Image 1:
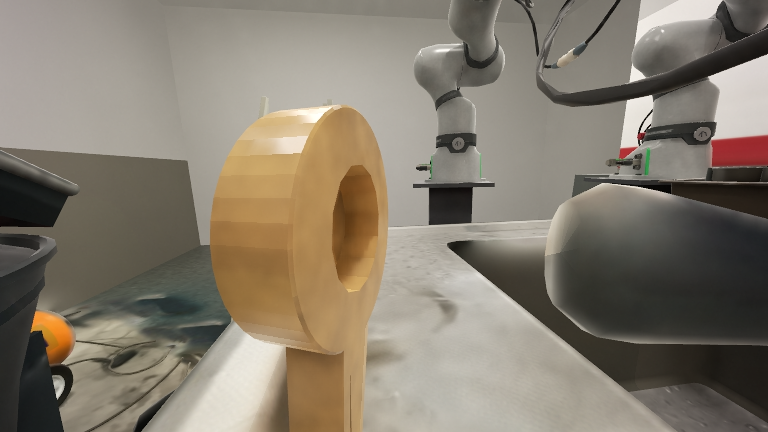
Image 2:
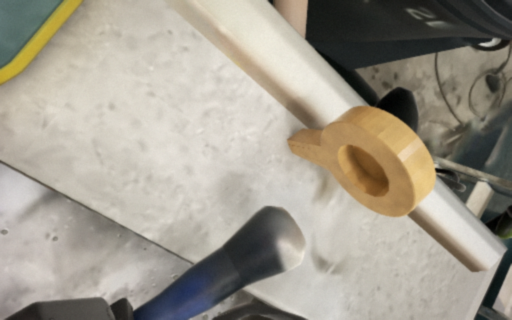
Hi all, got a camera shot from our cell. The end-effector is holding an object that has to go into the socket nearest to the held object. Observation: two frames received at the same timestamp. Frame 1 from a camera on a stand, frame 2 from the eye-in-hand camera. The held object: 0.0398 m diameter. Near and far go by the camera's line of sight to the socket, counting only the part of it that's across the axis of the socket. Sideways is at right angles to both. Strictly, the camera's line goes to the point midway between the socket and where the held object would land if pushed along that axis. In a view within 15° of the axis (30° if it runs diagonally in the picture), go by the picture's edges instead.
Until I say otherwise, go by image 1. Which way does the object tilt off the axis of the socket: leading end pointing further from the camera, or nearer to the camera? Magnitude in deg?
further, 4 degrees
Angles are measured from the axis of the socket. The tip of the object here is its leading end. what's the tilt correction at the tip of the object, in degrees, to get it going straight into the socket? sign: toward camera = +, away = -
+4°
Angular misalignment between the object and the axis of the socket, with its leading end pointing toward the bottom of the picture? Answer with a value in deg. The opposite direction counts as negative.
-6
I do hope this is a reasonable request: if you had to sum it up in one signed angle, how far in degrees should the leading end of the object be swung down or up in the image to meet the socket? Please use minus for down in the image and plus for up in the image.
-6°
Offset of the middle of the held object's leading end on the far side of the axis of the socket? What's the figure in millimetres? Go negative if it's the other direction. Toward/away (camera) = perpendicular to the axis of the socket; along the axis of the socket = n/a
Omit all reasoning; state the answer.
4
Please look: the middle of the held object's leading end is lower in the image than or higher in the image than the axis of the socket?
lower
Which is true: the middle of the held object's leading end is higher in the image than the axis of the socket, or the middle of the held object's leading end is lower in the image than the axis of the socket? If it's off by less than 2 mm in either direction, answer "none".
lower
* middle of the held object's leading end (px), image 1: (560, 252)
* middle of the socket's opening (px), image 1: (360, 227)
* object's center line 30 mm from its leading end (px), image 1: (708, 273)
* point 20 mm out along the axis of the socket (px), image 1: (422, 229)
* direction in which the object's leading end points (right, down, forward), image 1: [-0.93, -0.12, 0.34]
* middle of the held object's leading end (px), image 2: (292, 227)
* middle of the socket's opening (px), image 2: (361, 171)
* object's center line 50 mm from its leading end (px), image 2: (219, 274)
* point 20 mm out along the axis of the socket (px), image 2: (340, 189)
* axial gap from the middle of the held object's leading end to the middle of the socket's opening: 58 mm
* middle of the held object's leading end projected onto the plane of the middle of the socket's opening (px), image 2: (357, 173)
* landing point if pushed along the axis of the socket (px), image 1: (363, 241)
